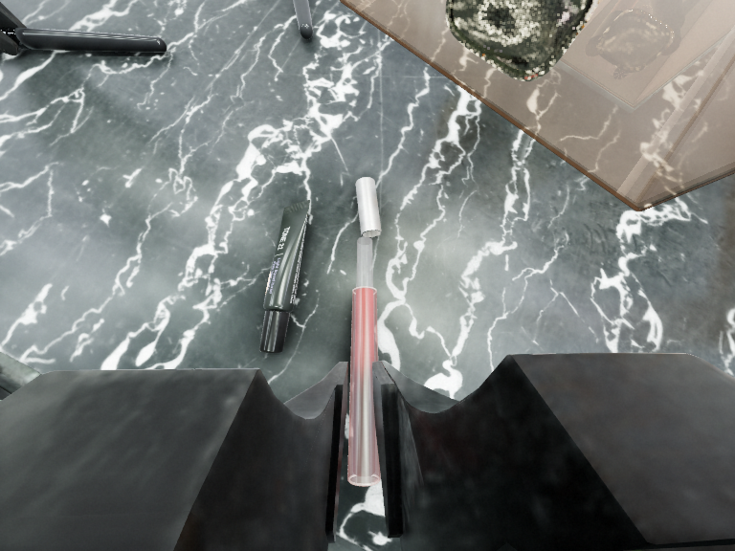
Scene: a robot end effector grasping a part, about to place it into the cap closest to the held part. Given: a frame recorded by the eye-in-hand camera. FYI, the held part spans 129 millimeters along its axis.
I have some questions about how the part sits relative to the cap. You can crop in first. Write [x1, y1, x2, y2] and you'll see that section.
[300, 180, 400, 280]
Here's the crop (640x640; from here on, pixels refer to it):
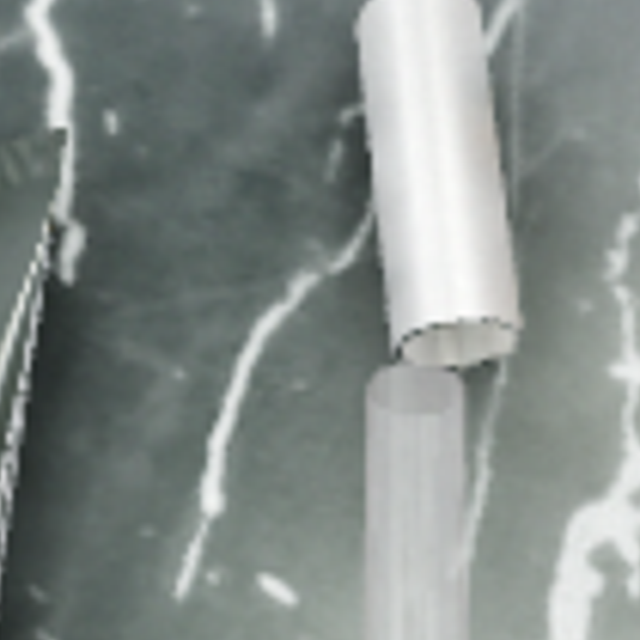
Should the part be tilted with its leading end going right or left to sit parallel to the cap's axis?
left
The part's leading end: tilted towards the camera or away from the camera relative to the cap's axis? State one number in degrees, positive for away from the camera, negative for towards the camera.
+14
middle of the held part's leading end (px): (415,389)
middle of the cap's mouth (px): (457,345)
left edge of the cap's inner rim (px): (402,351)
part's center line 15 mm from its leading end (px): (415,511)
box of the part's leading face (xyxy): [367, 362, 464, 416]
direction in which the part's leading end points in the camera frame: [0.00, -0.90, 0.43]
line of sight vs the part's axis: 56°
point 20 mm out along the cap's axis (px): (478,524)
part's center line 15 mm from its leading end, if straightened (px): (430,523)
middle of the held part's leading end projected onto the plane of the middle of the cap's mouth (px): (412,355)
